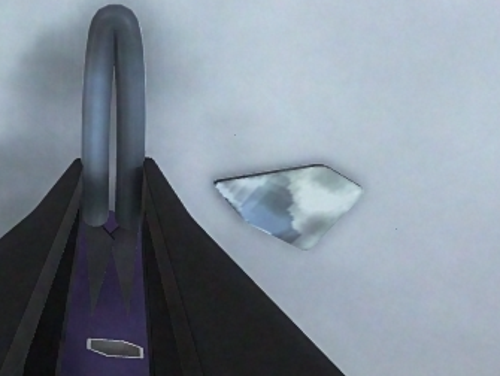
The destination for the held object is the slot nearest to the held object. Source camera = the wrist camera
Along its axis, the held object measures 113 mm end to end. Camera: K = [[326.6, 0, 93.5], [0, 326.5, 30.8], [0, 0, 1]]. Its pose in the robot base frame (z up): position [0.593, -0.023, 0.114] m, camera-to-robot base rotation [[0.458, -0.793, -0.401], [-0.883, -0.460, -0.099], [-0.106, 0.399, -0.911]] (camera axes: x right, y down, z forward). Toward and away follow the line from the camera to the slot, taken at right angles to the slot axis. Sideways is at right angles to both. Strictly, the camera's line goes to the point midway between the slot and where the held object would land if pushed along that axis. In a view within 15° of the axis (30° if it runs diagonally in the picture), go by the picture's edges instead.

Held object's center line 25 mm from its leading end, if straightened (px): [130, 278]
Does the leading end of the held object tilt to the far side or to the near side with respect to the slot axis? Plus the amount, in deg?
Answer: Near side, 3 degrees
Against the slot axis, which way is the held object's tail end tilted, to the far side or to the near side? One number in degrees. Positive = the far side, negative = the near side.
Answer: 3
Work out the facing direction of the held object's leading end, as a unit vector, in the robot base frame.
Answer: [-0.86, -0.47, 0.20]
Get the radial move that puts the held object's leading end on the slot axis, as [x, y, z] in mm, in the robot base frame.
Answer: [0.8, -3.4, 6.0]
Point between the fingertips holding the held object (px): [112, 173]
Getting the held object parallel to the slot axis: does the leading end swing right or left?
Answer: Left
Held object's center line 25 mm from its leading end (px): [111, 259]
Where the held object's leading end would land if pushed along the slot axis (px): [106, 324]
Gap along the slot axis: 5 mm
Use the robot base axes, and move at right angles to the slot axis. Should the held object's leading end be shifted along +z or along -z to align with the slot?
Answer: +z
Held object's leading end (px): [110, 317]
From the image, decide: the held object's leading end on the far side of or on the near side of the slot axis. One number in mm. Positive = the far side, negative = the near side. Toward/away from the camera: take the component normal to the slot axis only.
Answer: 4
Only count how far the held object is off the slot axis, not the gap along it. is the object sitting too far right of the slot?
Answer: no
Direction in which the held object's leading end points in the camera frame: [0.00, 0.98, 0.21]
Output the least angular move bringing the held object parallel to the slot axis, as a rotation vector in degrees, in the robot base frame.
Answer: [3, -11, -15]
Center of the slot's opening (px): [115, 348]
